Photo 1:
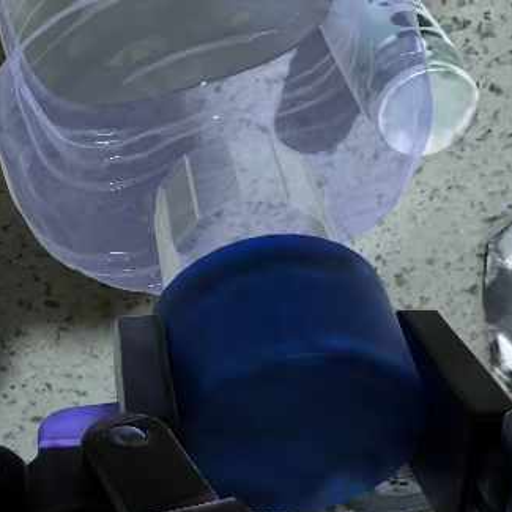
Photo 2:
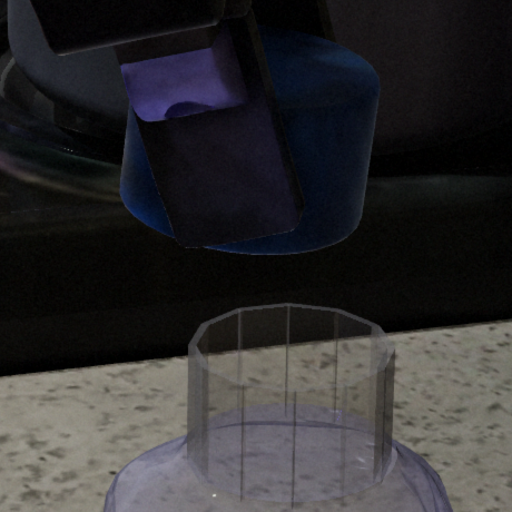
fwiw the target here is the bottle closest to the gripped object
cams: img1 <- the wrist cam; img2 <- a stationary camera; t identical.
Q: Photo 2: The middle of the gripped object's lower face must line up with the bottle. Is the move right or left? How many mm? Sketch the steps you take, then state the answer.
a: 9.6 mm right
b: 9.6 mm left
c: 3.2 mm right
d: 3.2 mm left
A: Leading end at [239, 207], bottle at [291, 346]
Gap along the axis ≈ 26.7 mm
Pushed straight on, it lands at [237, 347]
Its miss has a component of 54.5 px left
Scale that way ≈ 5.7 px/mm
Offset = 54.5 / 5.7 = 9.6 mm
So: a
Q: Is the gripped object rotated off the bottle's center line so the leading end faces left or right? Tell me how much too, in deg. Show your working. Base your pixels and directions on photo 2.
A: Leading end at [239, 207]
10 mm back along its center line: [246, 154]
If it were straight, that would be at [240, 154]
The difference has a component of 6.1 px right
At about 5.85 px/mm, that's 6.1 / 5.85 = 1.0 mm
Its back end leans asin(1.0 / 10) = 6° that way, so its leading end points left
So: 6° left
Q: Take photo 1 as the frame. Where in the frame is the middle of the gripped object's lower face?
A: [265, 321]
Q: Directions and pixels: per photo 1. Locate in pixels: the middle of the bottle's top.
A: [252, 270]
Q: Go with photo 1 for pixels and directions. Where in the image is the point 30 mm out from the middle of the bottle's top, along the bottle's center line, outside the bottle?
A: [278, 373]
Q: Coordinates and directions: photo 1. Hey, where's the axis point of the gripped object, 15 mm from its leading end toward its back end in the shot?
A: [281, 387]
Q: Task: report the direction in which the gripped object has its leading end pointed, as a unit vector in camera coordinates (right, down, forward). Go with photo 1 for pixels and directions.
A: [-0.08, -0.73, 0.68]
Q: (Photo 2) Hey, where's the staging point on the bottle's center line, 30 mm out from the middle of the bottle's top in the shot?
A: [295, 188]
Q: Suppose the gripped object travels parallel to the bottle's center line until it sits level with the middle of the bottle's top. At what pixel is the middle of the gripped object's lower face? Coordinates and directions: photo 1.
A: [242, 233]
